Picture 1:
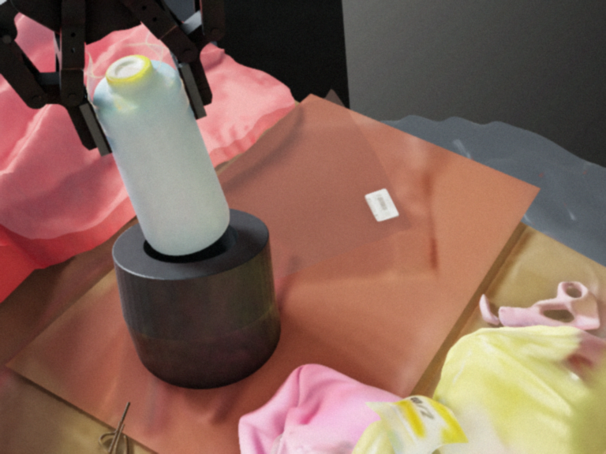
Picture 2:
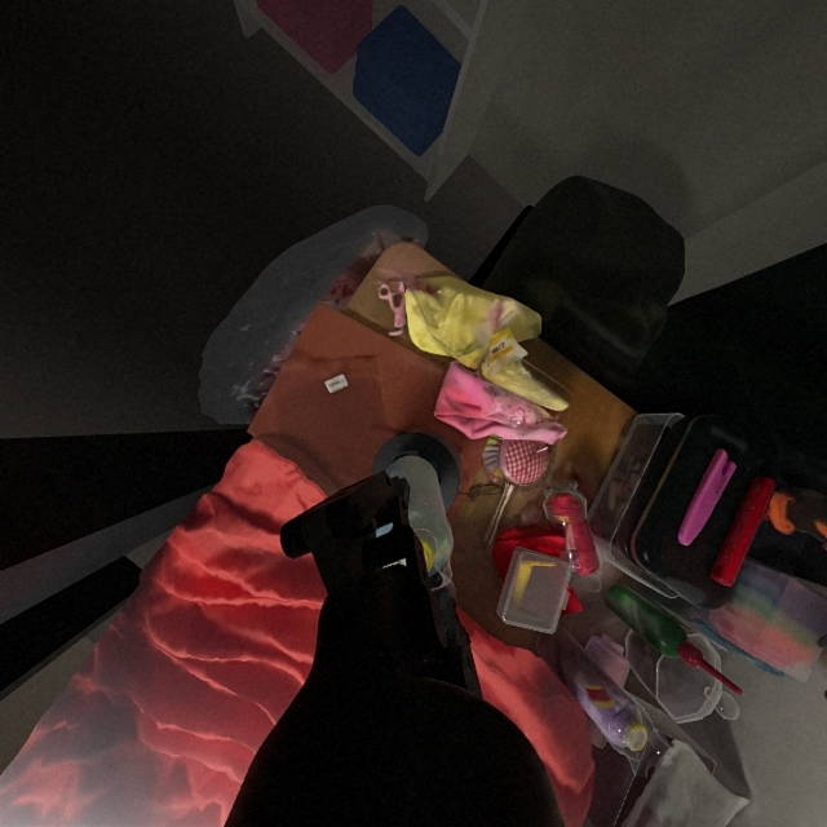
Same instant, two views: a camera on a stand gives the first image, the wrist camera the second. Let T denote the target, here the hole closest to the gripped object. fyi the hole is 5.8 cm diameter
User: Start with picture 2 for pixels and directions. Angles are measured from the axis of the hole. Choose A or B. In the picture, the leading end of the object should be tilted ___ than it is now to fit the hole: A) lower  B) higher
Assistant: A
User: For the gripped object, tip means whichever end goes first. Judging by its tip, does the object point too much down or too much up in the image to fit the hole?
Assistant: up
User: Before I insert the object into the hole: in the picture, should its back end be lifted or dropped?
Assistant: Lifted
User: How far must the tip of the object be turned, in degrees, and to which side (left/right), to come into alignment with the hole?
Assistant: 15.9 degrees, right
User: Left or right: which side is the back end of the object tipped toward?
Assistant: Right
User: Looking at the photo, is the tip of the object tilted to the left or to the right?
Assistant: To the left.
